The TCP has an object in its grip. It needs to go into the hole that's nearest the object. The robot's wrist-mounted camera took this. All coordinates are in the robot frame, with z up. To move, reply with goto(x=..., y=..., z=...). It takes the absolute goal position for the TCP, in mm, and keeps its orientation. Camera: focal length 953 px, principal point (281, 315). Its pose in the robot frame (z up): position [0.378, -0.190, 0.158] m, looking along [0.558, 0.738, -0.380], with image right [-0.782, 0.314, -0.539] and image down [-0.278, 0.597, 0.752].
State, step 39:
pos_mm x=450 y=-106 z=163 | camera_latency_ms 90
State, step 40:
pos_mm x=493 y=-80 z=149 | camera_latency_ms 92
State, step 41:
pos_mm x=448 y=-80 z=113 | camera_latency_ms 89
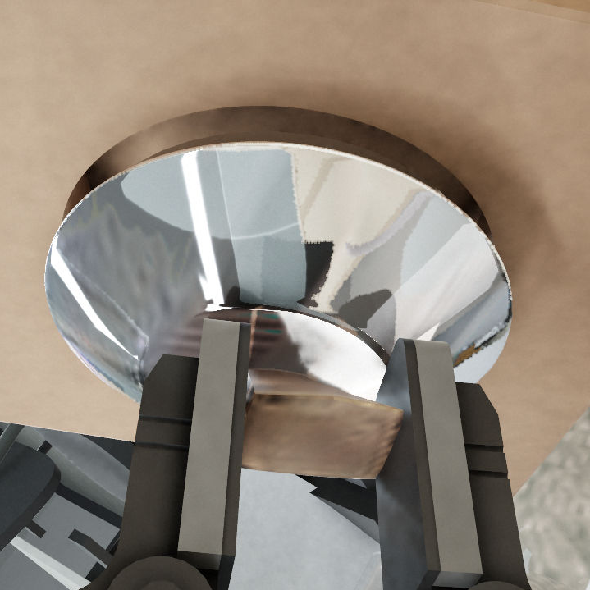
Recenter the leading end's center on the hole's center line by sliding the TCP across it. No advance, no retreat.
goto(x=452, y=-72, z=115)

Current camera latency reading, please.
89 ms
